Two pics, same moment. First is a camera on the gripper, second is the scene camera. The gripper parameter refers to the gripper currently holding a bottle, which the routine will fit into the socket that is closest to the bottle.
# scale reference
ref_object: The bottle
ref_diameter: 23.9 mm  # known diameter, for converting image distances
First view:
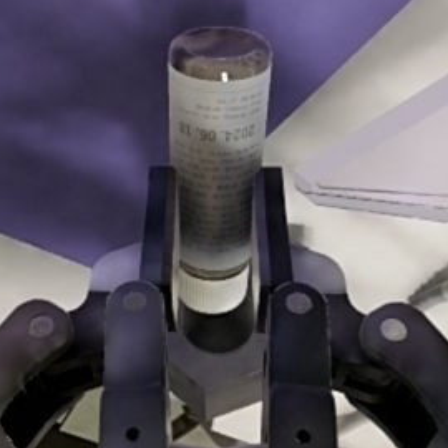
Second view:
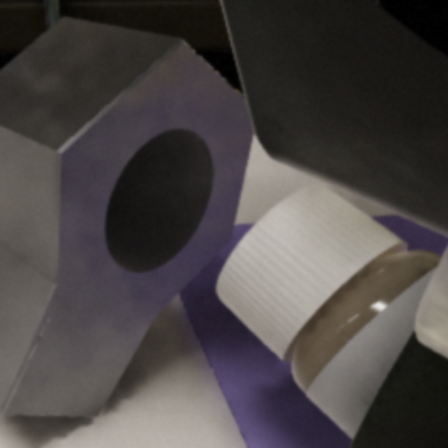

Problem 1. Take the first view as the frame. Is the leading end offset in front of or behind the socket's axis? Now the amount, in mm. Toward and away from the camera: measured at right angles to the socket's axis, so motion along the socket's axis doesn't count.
In front, 0.2 mm
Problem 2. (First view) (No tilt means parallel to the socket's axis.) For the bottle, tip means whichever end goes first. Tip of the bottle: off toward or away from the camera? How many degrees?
Toward, 16°
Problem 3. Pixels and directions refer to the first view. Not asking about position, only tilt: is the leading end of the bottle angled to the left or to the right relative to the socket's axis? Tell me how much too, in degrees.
Left, 2°
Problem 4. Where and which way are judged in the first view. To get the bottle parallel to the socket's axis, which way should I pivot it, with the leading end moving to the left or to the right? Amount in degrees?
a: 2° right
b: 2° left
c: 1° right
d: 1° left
a
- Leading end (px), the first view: [211, 289]
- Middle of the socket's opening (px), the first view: [217, 319]
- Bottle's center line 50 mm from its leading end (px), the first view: [216, 148]
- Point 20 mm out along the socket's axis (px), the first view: [217, 288]
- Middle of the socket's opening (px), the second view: [162, 204]
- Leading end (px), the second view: [268, 243]
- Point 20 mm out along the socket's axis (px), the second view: [261, 250]
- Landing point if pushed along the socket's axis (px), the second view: [170, 199]
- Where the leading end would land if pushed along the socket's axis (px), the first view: [212, 319]
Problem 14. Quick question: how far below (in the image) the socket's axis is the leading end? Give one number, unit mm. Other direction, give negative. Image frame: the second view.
-1.3
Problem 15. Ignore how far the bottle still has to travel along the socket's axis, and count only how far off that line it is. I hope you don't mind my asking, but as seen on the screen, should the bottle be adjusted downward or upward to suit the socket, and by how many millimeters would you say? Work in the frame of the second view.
Downward, 1.3 mm
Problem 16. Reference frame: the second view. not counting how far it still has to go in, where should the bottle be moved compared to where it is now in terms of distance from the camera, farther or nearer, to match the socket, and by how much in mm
nearer, 1.4 mm
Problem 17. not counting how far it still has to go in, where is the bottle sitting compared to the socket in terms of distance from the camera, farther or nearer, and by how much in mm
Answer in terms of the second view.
farther, 1.4 mm
